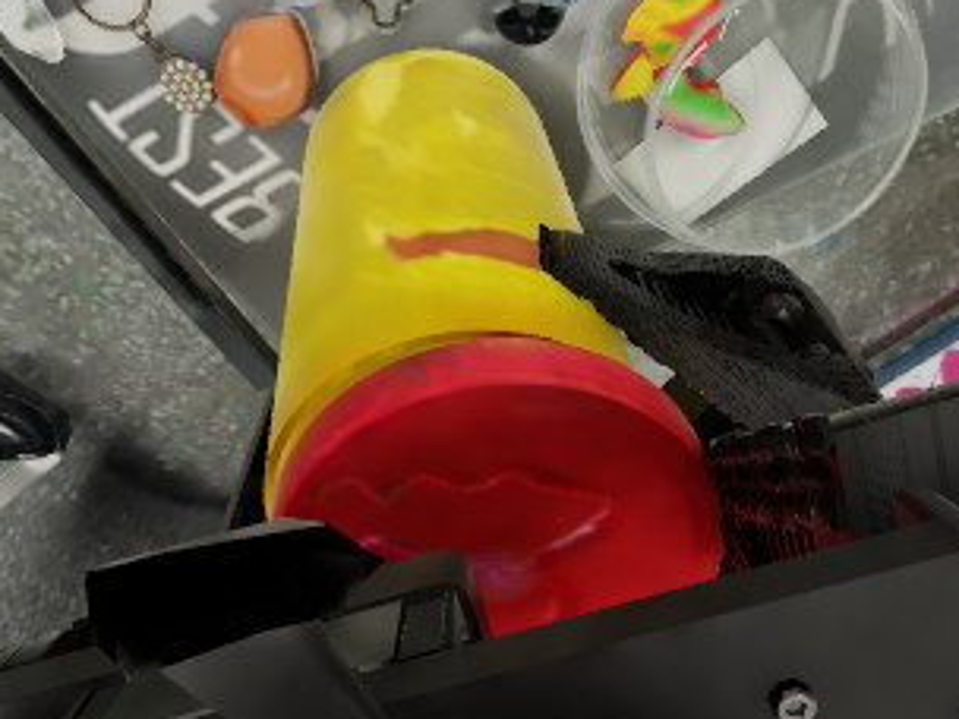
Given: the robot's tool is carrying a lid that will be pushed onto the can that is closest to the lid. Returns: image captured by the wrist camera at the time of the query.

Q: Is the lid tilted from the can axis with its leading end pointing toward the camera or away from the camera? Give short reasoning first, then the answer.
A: If it were straight, the lid would be seen about 47° from end-on
It's seen about 42° from end-on
Its tail end leans 47 - 42 = 5° toward the camera, so its leading end points away from the camera
So: away

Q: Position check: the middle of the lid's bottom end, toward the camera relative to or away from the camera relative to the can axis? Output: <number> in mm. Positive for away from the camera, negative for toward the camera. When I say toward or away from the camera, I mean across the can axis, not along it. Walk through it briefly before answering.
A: Leading end at (494, 530), can at (467, 498)
Gap along the axis ≈ 8.6 mm
Pushed straight on, it lands at (489, 500)
Its miss has a component of 5.3 px away from the camera
Scale that way ≈ 3.39 px/mm
Offset = 5.3 / 3.39 = 1.6 mm
So: 1.6

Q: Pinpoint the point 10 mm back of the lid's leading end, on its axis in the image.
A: (499, 564)

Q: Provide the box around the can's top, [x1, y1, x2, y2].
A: [264, 329, 662, 621]

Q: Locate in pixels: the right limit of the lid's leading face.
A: (709, 497)

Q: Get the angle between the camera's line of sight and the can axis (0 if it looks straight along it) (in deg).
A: 45 degrees

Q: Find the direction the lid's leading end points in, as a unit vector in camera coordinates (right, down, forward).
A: [-0.09, -0.57, 0.81]

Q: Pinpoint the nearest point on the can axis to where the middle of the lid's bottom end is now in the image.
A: (472, 528)

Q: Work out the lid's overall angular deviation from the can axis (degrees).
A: 6 degrees

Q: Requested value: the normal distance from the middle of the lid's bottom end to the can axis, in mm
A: 4.6 mm
